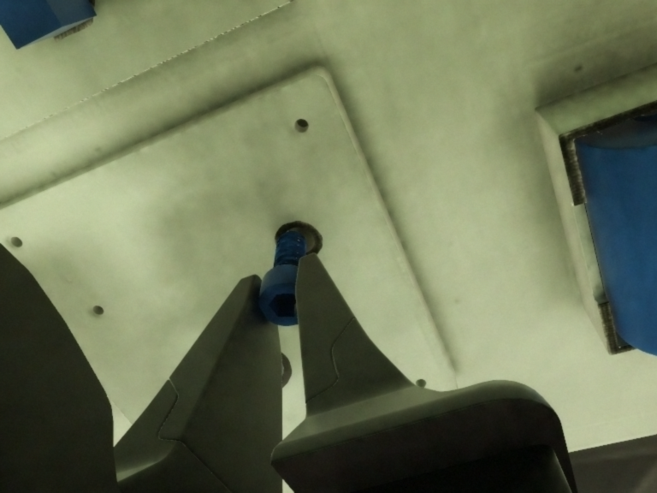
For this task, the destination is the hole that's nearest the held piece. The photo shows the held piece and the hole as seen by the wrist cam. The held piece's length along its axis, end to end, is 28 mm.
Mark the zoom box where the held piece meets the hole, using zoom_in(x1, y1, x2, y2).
zoom_in(230, 190, 350, 310)
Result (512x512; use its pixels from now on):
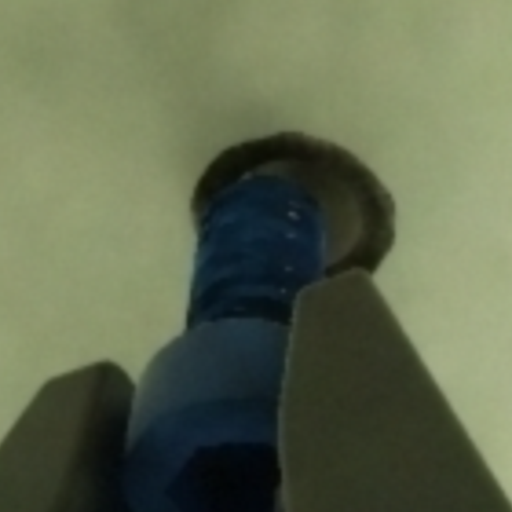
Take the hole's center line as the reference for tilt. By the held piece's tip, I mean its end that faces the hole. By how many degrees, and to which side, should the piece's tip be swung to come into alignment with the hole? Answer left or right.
4 degrees, right
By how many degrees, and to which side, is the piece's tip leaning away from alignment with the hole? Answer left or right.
4 degrees, left
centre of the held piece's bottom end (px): (263, 226)
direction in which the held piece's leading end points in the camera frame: [-0.01, -0.51, 0.86]
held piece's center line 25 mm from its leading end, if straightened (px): (203, 459)
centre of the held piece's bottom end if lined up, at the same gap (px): (291, 230)
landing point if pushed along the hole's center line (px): (266, 215)
